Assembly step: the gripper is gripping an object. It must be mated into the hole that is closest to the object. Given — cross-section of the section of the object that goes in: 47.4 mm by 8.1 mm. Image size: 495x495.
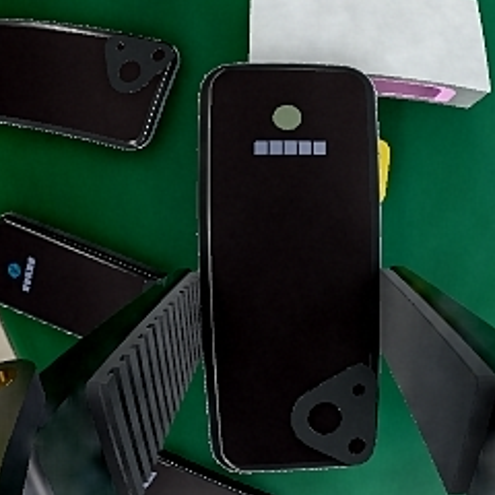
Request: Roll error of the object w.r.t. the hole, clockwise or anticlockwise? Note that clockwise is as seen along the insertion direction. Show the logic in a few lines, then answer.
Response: Across its leading end, its midline runs from (214, 67) to (359, 69)
Matched to the hole, that would run from (215, 69) to (359, 68)
So it's rolled about 3° clockwise
So: Clockwise
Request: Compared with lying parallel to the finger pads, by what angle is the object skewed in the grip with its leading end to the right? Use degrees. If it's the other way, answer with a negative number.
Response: 0
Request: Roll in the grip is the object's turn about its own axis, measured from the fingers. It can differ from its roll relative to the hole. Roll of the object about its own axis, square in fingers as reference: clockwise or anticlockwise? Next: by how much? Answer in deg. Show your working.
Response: Across its leading end, its midline runs from (214, 67) to (359, 69)
Square in the fingers, that would run from (215, 69) to (360, 67)
So it's rolled about 4° clockwise
So: Clockwise, 4°
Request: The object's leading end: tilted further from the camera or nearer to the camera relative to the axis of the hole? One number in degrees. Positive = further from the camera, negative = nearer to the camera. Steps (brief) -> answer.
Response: If it were straight, the object would be seen about 62° from end-on
It's seen about 61° from end-on
Its back end leans 62 - 61 = 1° nearer to the camera, so its leading end points further from the camera
So: 1
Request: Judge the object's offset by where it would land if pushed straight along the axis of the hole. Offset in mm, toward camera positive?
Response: 16.5 mm
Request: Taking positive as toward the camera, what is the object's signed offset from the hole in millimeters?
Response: +16.5 mm
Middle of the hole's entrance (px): (364, 85)
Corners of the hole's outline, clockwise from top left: (285, 75), (444, 88), (434, 98), (285, 88)
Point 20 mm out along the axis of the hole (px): (367, 142)
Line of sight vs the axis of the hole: 65°
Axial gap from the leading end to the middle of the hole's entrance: 1.2 mm
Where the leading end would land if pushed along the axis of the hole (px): (287, 62)
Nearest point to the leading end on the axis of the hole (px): (365, 88)
